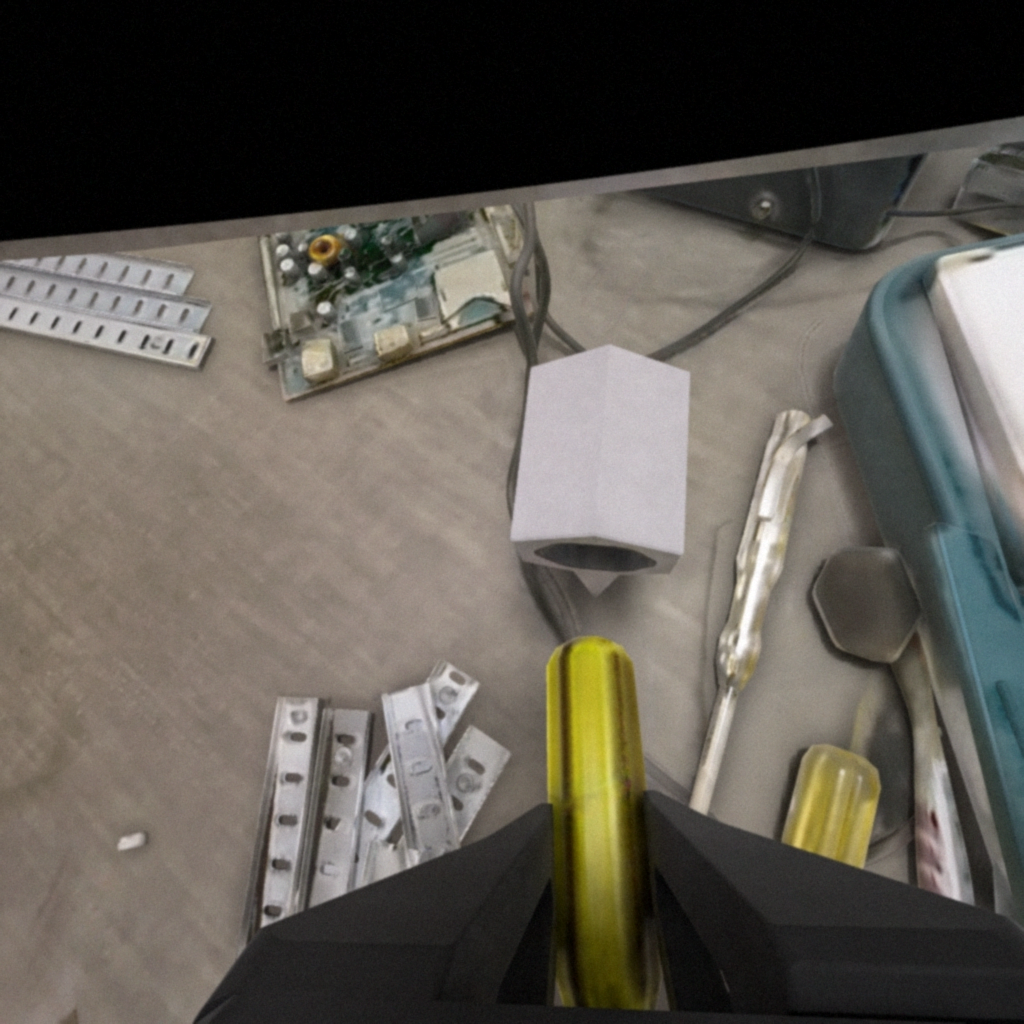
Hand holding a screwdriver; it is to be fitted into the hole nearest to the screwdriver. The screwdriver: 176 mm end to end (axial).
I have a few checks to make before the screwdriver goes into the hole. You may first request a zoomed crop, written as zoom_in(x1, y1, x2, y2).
zoom_in(310, 444, 890, 1024)
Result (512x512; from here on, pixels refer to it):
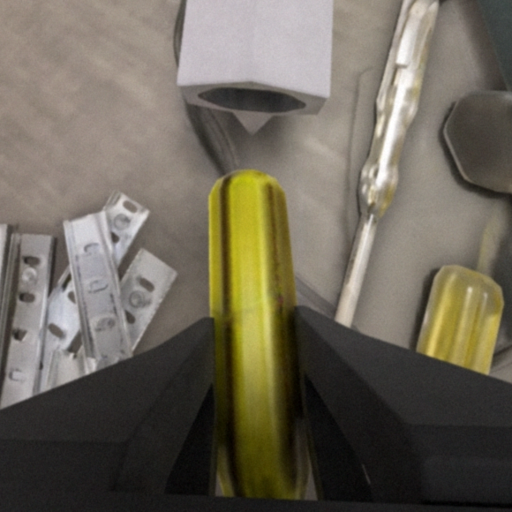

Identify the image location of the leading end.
(244, 173)

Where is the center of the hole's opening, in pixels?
(251, 101)

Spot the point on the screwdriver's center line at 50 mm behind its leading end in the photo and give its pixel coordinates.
(261, 403)

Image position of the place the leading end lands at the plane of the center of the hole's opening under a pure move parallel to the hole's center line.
(250, 100)

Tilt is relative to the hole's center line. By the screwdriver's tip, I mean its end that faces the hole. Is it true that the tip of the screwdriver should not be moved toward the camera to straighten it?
No

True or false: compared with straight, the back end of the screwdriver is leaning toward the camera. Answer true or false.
true

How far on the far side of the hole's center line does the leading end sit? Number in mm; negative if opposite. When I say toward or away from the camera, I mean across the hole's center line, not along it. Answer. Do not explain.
-0.7

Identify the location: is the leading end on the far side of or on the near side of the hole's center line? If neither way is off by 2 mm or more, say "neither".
neither

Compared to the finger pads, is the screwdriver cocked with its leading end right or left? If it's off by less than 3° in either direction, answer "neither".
neither
